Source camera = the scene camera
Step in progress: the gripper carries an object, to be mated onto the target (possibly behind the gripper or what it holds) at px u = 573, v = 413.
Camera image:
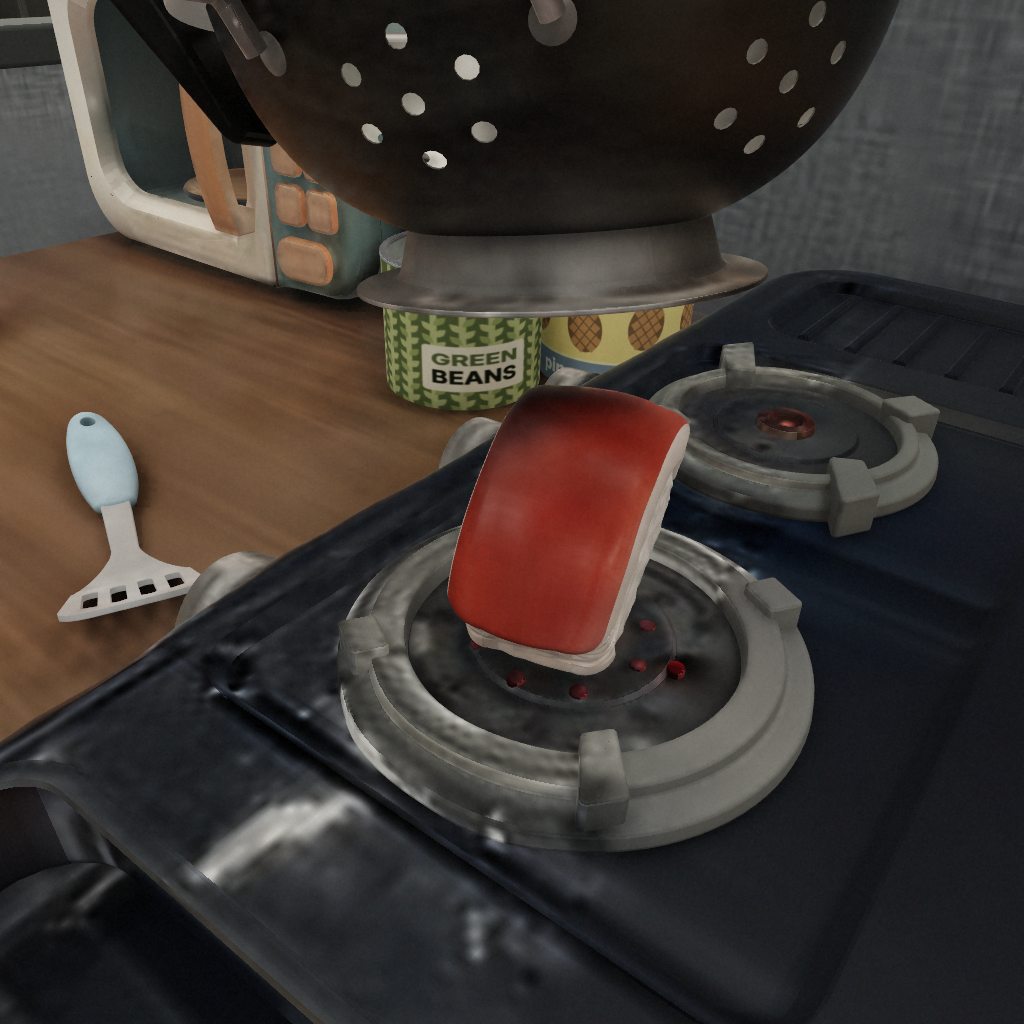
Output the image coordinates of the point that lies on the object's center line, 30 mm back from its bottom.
x=552, y=57
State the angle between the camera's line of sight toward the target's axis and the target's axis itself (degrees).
63 degrees
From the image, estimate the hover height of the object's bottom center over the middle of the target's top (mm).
20.8 mm
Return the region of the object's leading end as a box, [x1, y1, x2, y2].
[358, 254, 767, 319]
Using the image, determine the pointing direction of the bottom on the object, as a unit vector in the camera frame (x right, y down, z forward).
[0.06, 0.92, 0.38]
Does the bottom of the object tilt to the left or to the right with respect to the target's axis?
Right
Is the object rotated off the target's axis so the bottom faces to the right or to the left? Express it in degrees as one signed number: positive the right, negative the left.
5
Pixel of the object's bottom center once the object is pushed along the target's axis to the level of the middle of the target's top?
x=553, y=405
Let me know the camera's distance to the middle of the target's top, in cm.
14.4 cm
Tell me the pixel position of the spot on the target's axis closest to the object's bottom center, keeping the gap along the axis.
x=581, y=286
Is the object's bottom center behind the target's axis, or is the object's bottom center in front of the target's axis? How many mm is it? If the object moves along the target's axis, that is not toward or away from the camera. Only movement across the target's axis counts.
Behind, 2.4 mm
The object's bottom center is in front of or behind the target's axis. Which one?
Behind
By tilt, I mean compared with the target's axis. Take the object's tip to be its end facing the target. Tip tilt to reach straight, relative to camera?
10° away from the camera.
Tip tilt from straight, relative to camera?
10° toward the camera.
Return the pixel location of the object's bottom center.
x=559, y=280
